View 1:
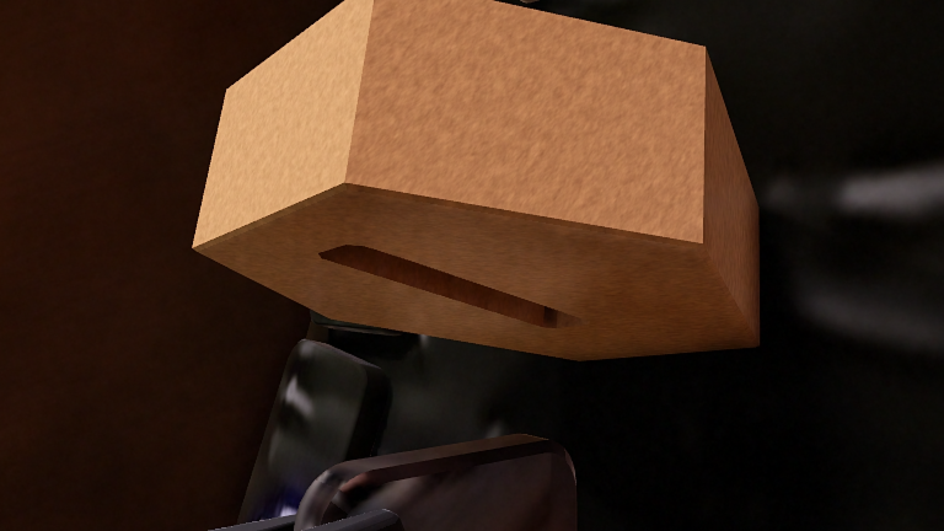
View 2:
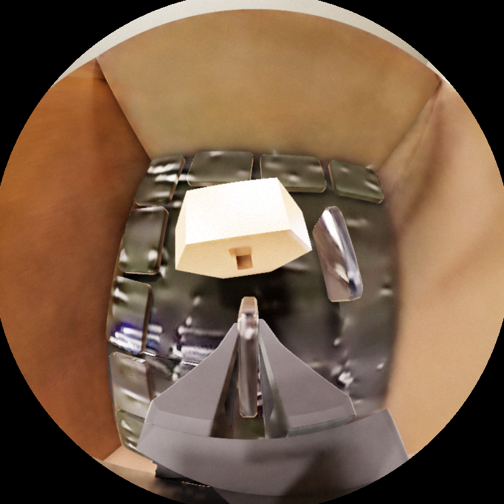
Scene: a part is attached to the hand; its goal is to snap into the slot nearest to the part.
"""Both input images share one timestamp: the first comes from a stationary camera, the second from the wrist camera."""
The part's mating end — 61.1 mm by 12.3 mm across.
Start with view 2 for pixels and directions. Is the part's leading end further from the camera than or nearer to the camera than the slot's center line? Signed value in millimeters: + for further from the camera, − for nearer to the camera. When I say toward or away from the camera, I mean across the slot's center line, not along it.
+0.4
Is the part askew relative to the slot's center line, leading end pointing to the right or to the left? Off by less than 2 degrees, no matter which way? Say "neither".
right
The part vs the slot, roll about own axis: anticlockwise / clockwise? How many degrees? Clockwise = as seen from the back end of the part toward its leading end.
0 degrees
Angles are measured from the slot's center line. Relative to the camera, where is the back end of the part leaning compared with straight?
Away from the camera
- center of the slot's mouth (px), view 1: [467, 292]
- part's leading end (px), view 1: [451, 449]
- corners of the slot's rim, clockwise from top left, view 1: [311, 255], [354, 241], [596, 323], [548, 329]
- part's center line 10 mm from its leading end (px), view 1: [450, 502]
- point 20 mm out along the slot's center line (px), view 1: [456, 392]
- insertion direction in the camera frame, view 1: [0.10, -0.95, 0.29]
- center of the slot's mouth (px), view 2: [243, 260]
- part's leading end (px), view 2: [248, 302]
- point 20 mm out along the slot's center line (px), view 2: [247, 287]
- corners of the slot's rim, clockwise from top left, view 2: [227, 248], [252, 245], [253, 268], [237, 270]
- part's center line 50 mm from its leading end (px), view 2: [249, 362]
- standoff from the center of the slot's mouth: 30.5 mm
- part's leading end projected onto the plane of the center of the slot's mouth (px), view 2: [243, 260]
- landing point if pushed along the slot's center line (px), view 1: [468, 293]
